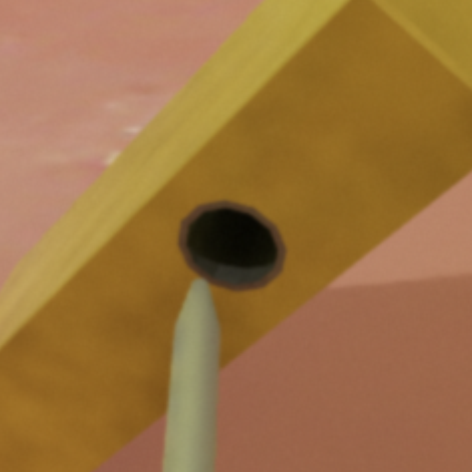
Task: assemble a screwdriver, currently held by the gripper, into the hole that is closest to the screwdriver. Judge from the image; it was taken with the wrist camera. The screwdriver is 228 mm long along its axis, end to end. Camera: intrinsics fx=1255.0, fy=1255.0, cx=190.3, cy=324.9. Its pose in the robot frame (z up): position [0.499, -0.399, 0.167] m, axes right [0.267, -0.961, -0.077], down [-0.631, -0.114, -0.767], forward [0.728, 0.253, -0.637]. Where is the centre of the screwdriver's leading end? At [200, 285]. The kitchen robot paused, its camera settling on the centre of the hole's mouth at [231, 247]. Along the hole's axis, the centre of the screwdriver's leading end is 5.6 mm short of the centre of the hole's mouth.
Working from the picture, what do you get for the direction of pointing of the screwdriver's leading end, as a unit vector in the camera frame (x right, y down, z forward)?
[0.04, -0.61, 0.79]

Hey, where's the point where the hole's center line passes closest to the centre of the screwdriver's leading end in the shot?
[216, 282]

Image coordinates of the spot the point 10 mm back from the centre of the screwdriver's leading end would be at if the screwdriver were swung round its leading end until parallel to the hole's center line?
[170, 353]

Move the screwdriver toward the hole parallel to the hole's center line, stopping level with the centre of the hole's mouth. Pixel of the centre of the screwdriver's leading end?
[215, 250]

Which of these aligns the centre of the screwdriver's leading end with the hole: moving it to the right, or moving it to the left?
right

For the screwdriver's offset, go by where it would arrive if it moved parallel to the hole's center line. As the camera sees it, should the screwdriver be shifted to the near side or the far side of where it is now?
the near side

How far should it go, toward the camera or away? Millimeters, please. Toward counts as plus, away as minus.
+1 mm

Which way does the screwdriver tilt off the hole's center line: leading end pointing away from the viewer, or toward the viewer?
away

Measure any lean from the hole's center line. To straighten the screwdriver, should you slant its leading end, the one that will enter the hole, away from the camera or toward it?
toward

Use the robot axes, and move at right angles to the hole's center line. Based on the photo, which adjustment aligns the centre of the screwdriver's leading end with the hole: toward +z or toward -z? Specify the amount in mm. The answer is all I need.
1 mm +z

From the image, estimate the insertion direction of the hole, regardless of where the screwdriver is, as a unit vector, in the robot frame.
[1.00, 0.00, 0.00]

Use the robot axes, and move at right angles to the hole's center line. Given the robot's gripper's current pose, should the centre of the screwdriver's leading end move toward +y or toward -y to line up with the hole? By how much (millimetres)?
2 mm -y

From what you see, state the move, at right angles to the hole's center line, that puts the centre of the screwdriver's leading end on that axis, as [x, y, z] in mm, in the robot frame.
[0.0, -1.7, 0.5]
